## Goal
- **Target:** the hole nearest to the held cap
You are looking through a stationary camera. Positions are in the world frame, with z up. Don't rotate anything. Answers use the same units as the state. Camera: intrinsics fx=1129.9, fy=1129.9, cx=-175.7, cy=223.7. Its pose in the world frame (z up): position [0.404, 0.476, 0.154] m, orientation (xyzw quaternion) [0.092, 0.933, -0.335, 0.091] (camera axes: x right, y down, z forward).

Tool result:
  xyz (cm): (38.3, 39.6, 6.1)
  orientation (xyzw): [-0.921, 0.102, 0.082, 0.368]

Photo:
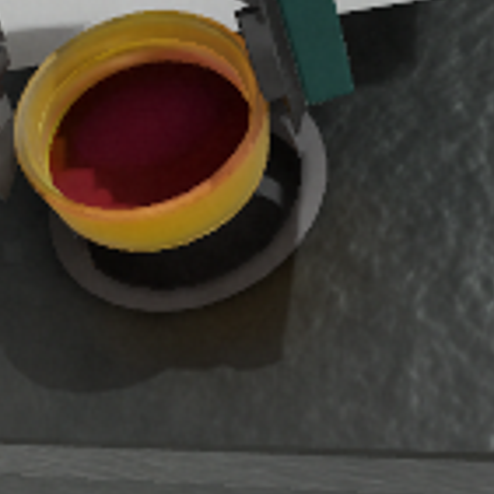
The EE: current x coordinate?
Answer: 38.3
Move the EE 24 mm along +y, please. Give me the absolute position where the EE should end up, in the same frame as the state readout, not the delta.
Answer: (38.3, 42.0, 6.1)
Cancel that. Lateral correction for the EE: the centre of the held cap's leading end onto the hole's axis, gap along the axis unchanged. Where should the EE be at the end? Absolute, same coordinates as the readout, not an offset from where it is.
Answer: (38.3, 39.4, 6.1)
